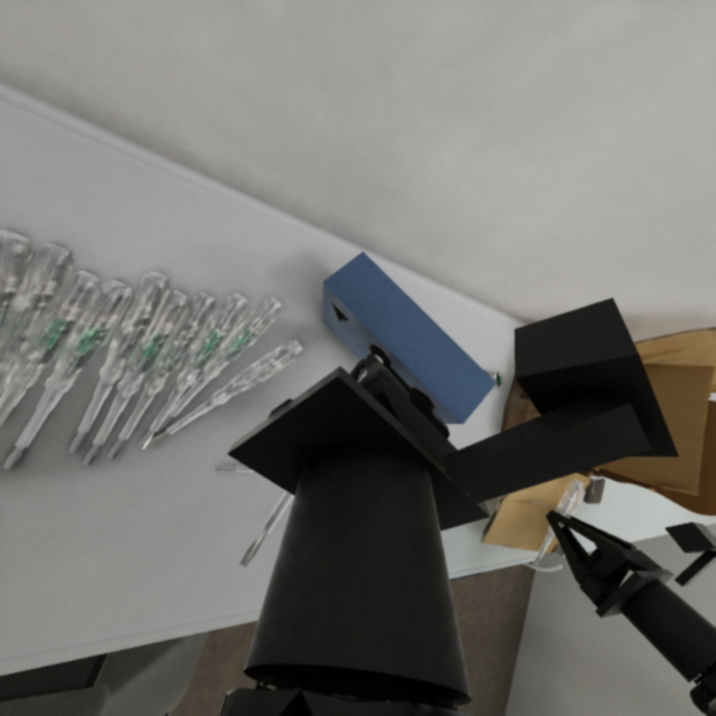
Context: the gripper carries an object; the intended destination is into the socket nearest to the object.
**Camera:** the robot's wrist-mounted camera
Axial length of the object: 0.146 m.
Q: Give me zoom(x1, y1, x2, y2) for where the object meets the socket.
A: zoom(320, 290, 440, 410)
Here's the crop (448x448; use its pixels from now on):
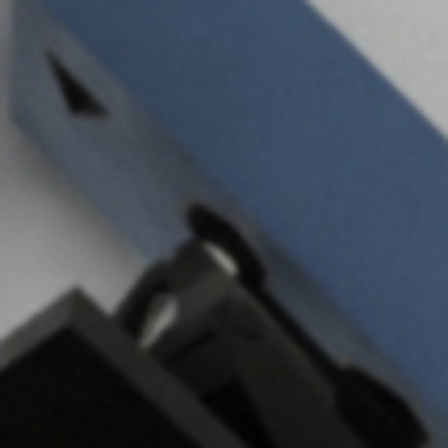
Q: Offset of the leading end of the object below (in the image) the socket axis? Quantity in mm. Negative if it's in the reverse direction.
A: -0.2
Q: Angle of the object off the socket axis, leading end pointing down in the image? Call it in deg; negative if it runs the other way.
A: -12
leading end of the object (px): (211, 260)
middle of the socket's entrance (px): (226, 247)
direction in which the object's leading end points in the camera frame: [0.51, -0.74, 0.44]
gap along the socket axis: 5.5 mm
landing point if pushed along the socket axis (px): (229, 243)
